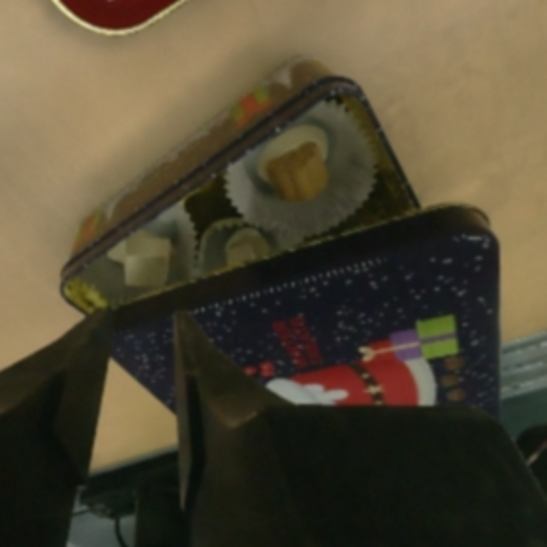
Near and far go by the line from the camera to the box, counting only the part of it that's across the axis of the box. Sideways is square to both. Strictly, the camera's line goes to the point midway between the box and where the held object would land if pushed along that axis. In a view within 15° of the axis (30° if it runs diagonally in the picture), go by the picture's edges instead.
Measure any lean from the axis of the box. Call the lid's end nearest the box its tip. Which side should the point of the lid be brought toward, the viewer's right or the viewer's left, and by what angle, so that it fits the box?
The viewer's left, 7°
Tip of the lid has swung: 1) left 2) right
2
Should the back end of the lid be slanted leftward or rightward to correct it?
It should be slanted rightward.
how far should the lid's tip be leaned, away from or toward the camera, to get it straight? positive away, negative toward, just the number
+3°
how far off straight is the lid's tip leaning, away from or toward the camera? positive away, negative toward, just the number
-3°
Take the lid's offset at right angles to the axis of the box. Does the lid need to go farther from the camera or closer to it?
Closer to the camera, by 34.2 mm.
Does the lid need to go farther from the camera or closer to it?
Closer to the camera, by 34.2 mm.
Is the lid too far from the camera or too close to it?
Too far from the camera, by 34.2 mm.
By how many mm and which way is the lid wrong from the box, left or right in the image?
8.5 mm right
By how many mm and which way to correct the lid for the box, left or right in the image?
8.5 mm left
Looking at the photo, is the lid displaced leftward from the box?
No
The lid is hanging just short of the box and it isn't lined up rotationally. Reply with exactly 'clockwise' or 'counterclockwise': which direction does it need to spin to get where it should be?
counterclockwise
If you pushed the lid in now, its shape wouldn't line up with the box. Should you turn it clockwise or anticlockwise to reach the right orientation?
Turn it anticlockwise.
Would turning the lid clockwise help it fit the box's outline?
No.
